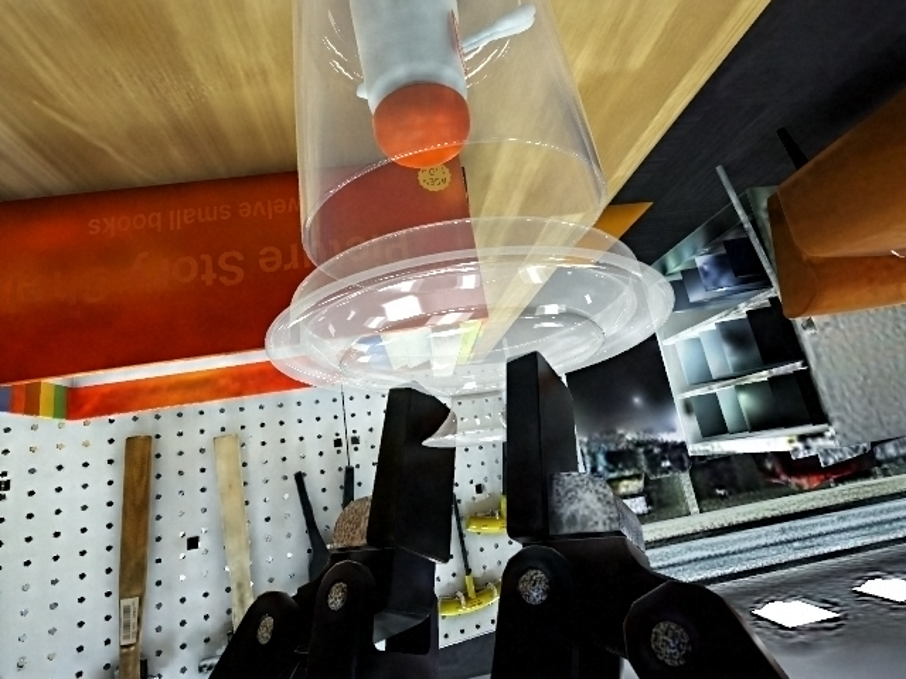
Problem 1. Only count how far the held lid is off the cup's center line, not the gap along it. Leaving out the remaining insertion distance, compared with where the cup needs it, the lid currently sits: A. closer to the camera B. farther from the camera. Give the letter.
A
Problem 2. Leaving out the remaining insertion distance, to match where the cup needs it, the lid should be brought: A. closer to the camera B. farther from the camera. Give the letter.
B
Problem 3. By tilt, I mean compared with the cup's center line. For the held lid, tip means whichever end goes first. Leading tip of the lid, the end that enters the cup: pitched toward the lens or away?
Away
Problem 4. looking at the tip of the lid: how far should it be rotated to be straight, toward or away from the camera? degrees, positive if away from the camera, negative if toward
-4°
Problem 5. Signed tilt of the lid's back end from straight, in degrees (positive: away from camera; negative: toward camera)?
-4°
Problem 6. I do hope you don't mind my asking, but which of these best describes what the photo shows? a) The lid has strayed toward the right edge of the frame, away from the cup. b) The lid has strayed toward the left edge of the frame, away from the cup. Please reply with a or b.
b
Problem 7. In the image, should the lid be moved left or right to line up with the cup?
Right
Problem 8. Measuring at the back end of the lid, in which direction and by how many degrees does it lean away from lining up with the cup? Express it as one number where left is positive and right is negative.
+2°
